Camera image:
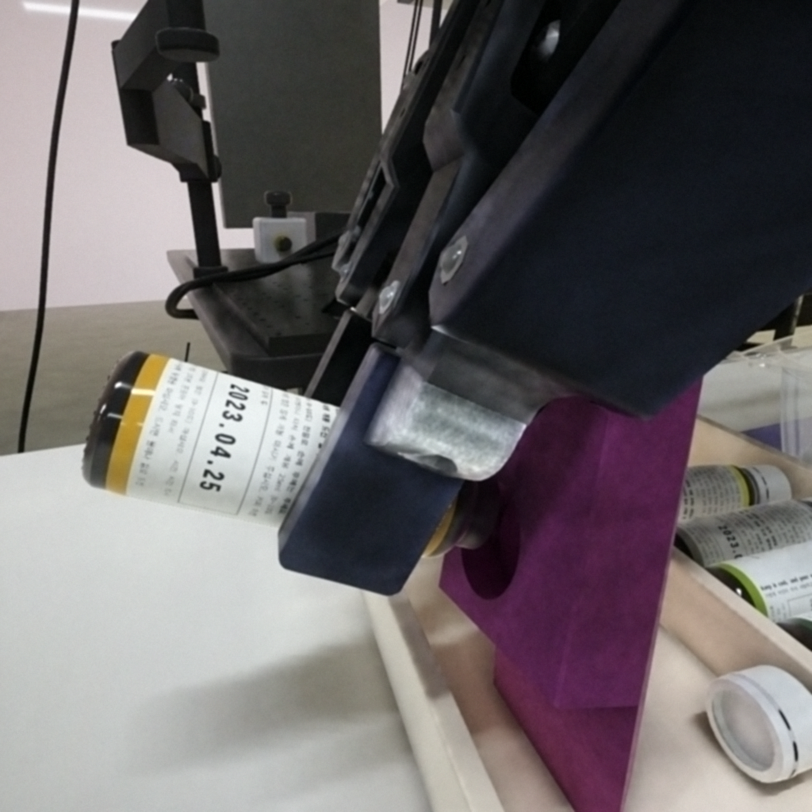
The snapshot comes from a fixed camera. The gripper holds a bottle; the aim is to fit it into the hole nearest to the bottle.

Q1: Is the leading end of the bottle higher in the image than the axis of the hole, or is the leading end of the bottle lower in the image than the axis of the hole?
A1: Higher
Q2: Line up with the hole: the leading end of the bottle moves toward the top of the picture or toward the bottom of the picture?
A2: Down
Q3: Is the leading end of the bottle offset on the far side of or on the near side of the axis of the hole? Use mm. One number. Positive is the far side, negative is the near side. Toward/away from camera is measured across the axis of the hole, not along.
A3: -4.7
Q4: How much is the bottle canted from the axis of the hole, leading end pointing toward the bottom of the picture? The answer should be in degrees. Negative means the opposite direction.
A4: 8
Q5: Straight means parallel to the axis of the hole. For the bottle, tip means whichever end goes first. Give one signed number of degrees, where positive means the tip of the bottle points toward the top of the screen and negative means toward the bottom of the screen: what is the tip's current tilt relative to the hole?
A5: -8
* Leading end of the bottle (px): (478, 509)
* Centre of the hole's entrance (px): (487, 538)
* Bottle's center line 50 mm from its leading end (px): (229, 445)
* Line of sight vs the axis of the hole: 60 deg
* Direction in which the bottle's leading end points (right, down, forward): [0.90, 0.28, 0.32]
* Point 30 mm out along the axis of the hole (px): (351, 527)
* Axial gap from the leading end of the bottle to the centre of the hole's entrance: 5.3 mm
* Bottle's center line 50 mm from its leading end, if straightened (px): (220, 483)
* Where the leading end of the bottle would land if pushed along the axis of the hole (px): (500, 511)
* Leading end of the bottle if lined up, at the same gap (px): (465, 536)
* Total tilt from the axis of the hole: 8 deg
